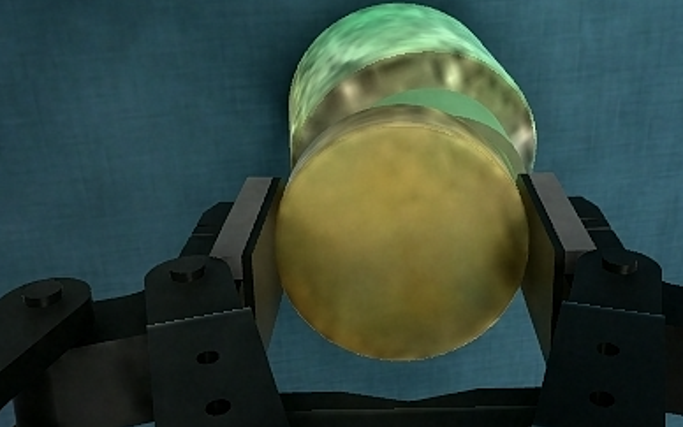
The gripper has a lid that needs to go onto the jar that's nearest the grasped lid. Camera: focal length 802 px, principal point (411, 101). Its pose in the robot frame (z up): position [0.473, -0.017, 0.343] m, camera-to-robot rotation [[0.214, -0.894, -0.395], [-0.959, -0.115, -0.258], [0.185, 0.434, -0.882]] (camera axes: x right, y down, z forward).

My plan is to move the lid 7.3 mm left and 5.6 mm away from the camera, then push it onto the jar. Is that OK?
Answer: Not yet. That move goes the wrong way. Swing the lid's rear end 5.3° right and 14.7° away from the camera, pivoting on its leading end. Shift the lid 7.3 mm right and 5.6 mm away from the camera. Then guide it straight on.
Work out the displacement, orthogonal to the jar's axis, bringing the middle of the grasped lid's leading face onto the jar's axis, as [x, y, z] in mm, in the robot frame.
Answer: [-1.4, -9.0, 0.0]
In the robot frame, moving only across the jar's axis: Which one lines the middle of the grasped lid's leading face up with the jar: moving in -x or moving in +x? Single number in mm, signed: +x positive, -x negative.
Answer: -1.4
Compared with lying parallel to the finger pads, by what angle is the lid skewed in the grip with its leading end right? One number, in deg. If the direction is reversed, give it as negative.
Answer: 0.3
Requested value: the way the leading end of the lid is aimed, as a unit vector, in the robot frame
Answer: [-0.18, -0.20, -0.96]
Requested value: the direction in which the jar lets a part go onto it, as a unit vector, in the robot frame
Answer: [0.00, 0.00, -1.00]
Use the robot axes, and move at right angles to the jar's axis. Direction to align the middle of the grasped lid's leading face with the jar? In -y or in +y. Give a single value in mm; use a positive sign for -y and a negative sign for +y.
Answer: 9.0
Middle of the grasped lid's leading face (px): (400, 217)
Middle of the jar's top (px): (433, 203)
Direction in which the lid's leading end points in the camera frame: [-0.02, -0.24, 0.97]
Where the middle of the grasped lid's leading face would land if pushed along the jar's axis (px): (393, 193)
